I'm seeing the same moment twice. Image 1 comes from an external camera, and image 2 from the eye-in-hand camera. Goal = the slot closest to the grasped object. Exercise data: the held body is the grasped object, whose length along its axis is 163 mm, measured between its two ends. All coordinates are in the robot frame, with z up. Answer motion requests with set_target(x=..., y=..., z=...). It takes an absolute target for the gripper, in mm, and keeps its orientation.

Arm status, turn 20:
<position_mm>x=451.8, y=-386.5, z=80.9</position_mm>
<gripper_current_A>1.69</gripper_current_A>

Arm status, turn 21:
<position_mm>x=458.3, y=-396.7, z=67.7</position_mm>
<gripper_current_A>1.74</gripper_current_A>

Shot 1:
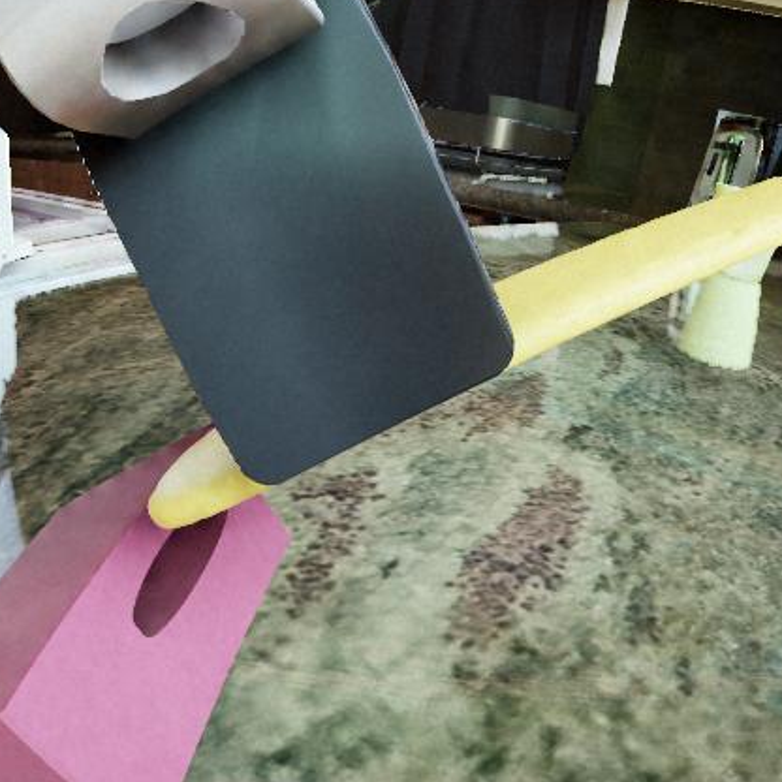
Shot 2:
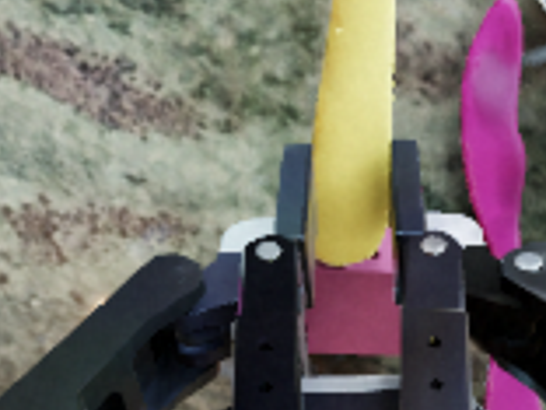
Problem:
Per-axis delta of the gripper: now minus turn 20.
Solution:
x=6.5, y=-10.2, z=-13.2
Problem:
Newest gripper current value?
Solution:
1.74 A
